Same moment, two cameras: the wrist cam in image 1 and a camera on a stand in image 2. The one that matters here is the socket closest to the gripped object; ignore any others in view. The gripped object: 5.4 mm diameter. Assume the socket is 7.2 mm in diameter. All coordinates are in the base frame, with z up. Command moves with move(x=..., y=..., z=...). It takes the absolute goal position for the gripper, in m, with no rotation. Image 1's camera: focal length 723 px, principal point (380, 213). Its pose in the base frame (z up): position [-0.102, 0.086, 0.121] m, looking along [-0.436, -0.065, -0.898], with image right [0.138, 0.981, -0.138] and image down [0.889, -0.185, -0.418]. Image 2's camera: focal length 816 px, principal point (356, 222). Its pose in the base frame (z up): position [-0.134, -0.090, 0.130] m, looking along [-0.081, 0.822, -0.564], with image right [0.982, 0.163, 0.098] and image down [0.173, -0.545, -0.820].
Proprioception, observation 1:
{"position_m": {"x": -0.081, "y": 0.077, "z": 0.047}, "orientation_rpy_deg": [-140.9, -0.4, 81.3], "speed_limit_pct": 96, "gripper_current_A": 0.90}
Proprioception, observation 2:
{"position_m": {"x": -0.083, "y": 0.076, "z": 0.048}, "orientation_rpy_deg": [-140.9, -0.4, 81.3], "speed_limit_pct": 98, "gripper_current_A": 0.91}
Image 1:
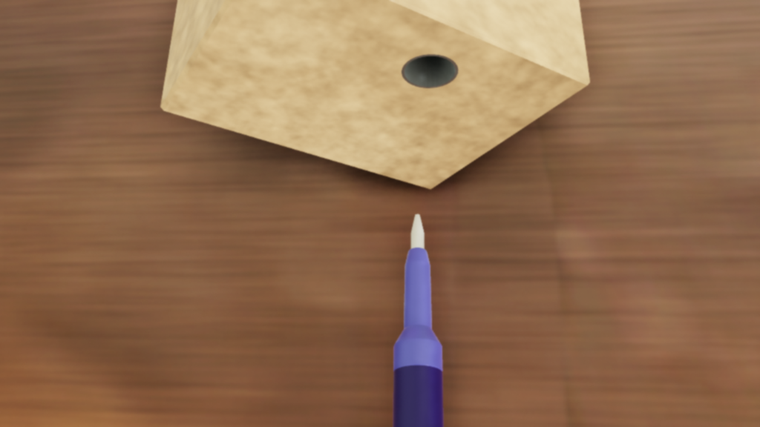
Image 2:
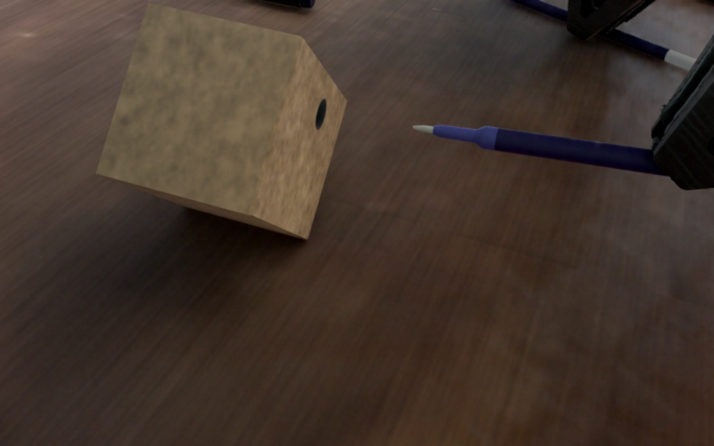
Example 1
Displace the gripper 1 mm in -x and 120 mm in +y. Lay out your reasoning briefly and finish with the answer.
Now at {"x": -0.083, "y": 0.076, "z": 0.048}
Move by {"x": -0.001, "y": 0.120, "z": 0.000}
x: -0.083 - 0.001 = -0.084
y: 0.076 + 0.120 = 0.196
z: 0.048 + 0.000 = 0.048
So: move(x=-0.084, y=0.196, z=0.048)

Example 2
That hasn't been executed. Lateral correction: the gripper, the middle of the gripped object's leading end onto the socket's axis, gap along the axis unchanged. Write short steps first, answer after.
Now at {"x": -0.083, "y": 0.076, "z": 0.048}
Move by {"x": 0.000, "y": 0.002, "z": -0.003}
x: -0.083 + 0.000 = -0.083
y: 0.076 + 0.002 = 0.078
z: 0.048 - 0.003 = 0.045
So: move(x=-0.083, y=0.078, z=0.045)
